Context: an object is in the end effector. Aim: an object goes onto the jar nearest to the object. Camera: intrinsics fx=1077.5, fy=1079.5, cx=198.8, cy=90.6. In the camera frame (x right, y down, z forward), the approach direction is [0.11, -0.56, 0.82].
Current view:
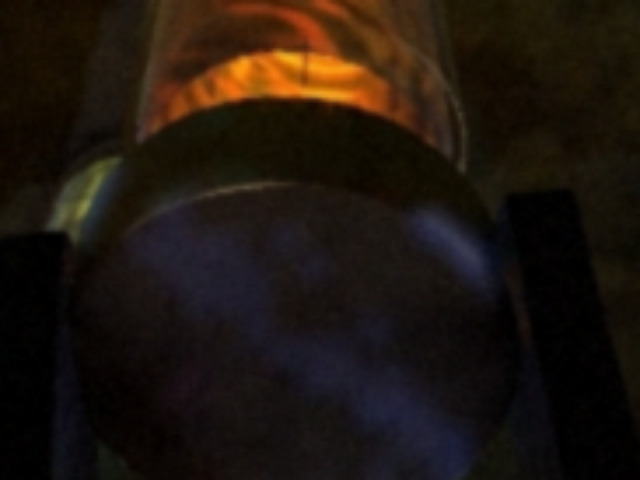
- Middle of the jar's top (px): (288, 228)
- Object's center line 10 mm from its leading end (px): (284, 347)
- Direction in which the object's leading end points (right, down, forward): [0.09, -0.48, 0.87]
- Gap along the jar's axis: 8 mm
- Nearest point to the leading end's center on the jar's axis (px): (285, 278)
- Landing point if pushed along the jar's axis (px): (289, 232)
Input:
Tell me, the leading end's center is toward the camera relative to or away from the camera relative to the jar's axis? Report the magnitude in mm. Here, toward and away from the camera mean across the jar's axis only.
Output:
Away, 1 mm
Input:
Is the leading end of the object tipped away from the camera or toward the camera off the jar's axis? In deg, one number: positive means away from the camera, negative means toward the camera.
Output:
+5
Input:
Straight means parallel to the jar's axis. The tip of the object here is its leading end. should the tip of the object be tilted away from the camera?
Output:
no
